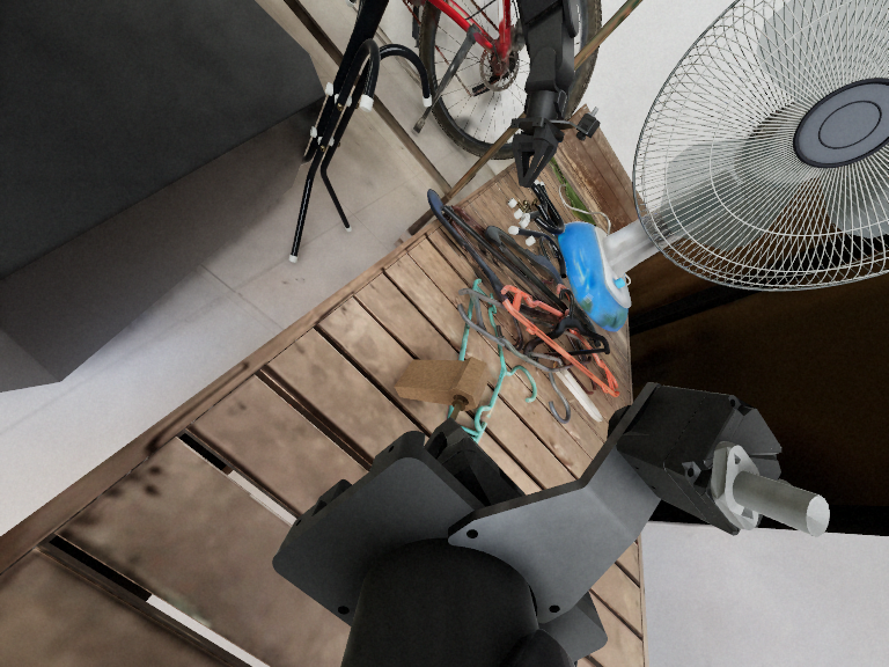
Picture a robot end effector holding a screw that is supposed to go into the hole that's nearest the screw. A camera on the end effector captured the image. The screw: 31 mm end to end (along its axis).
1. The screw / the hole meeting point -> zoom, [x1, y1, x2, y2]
[400, 340, 520, 460]
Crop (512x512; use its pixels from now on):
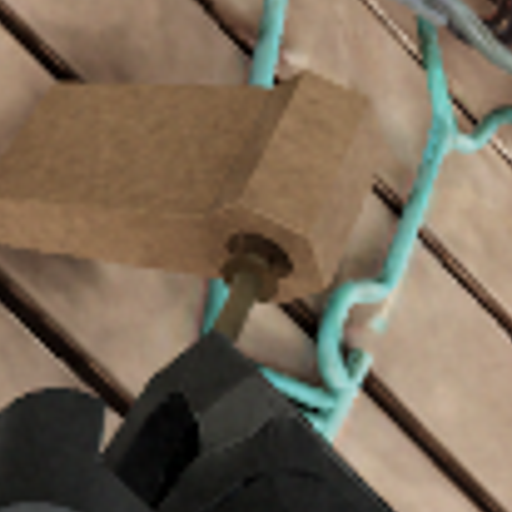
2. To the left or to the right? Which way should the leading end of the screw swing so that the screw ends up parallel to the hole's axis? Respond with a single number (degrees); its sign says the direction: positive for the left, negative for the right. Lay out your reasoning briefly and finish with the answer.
Leading end at (255, 268)
10 mm back along its center line: (234, 312)
If it were straight, that would be at (233, 315)
The difference has a component of 0.1 px to the right
At about 6.17 px/mm, that's 0.1 / 6.17 = 0.0 mm
Its back end leans asin(0.0 / 10) = 0° that way
Answer: 0
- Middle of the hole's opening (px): (259, 256)
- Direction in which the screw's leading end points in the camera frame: [0.38, -0.54, 0.75]
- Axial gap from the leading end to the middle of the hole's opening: 4.6 mm
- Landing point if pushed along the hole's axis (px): (264, 247)
